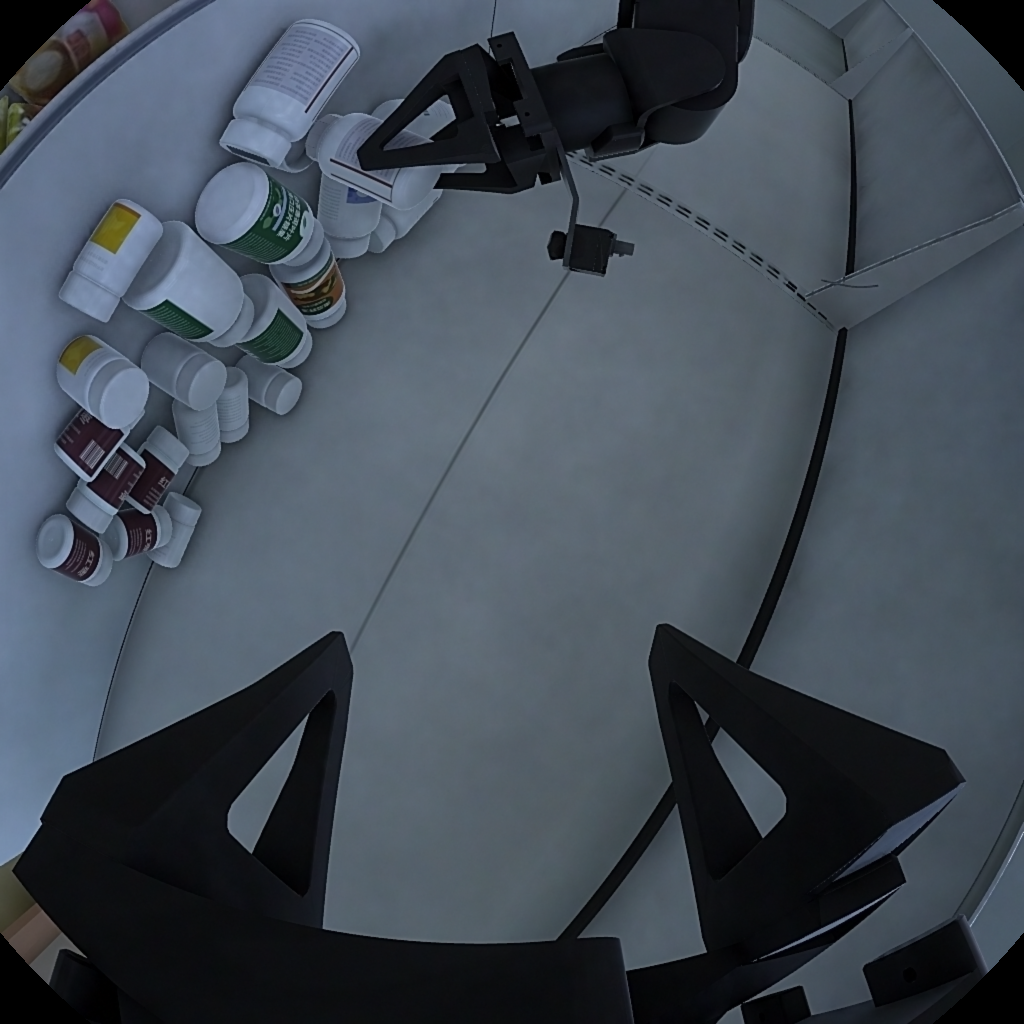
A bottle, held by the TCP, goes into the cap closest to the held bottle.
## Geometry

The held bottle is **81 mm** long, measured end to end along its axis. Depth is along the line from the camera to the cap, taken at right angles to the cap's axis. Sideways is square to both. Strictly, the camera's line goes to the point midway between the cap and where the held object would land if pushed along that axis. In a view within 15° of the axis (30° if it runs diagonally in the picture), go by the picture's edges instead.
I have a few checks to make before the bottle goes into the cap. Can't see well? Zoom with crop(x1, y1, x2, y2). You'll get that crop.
crop(290, 20, 500, 230)
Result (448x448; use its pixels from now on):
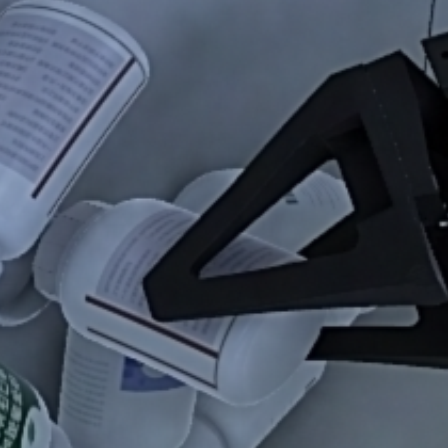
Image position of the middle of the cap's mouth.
(29, 267)
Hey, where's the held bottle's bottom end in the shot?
(73, 249)
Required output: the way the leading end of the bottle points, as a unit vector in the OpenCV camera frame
[-0.83, -0.54, -0.13]
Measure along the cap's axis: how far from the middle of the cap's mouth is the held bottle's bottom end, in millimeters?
9.3 mm
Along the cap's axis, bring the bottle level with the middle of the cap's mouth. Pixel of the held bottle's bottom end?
(50, 244)
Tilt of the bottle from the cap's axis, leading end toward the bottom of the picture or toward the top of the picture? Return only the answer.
Up
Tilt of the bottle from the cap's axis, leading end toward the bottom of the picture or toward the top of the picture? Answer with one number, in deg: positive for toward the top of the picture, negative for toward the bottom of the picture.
6
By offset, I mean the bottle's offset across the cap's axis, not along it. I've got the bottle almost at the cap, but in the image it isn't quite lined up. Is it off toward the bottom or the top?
top
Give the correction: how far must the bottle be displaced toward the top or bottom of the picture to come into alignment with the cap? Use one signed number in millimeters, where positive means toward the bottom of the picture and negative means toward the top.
+8.8 mm
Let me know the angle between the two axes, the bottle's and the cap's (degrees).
6°
